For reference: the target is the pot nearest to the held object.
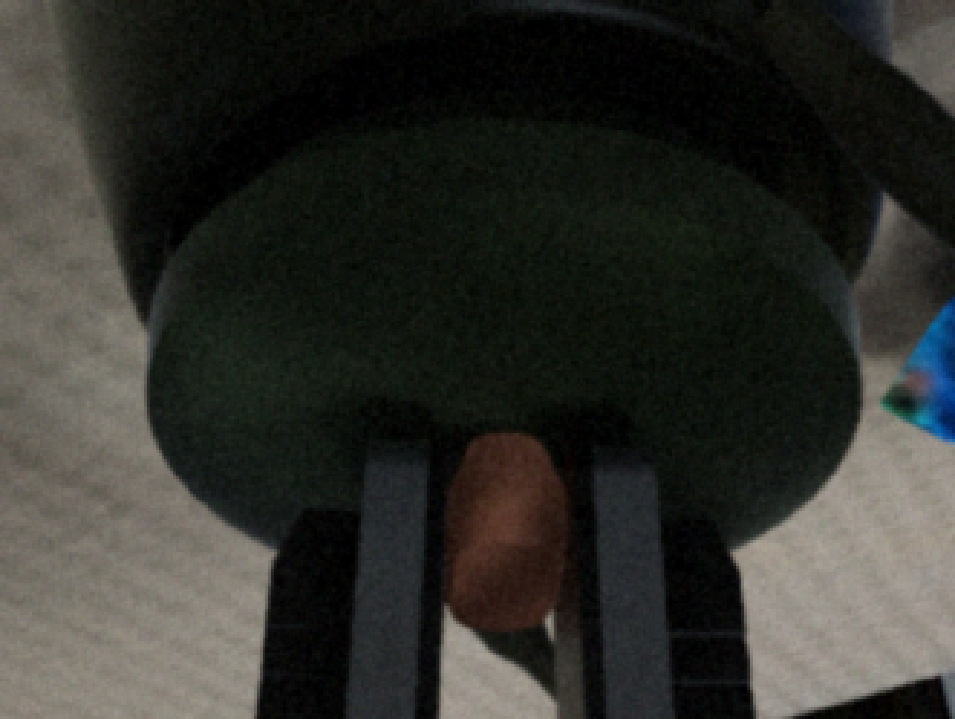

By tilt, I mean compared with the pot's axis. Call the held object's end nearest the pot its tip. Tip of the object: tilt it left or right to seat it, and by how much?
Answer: Left by 5.6°
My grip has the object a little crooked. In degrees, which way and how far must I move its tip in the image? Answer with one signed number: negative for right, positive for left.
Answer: 5.6°
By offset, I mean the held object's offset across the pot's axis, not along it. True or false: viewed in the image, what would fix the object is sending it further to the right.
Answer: True
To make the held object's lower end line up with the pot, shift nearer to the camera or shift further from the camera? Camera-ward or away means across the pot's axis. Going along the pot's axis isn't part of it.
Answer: further
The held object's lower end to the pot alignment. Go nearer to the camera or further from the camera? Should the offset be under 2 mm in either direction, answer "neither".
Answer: further
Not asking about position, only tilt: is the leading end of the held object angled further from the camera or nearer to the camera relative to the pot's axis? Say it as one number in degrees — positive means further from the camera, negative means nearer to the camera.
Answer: 0.4
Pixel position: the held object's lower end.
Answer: [505, 309]
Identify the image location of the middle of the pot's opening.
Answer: [510, 292]
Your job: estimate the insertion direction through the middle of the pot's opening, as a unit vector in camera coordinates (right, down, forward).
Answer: [-0.10, -0.87, 0.48]
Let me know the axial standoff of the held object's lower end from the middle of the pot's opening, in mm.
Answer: 5.4
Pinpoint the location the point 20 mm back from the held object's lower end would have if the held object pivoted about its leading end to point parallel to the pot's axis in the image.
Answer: [526, 482]
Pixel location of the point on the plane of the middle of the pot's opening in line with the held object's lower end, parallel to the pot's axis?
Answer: [499, 267]
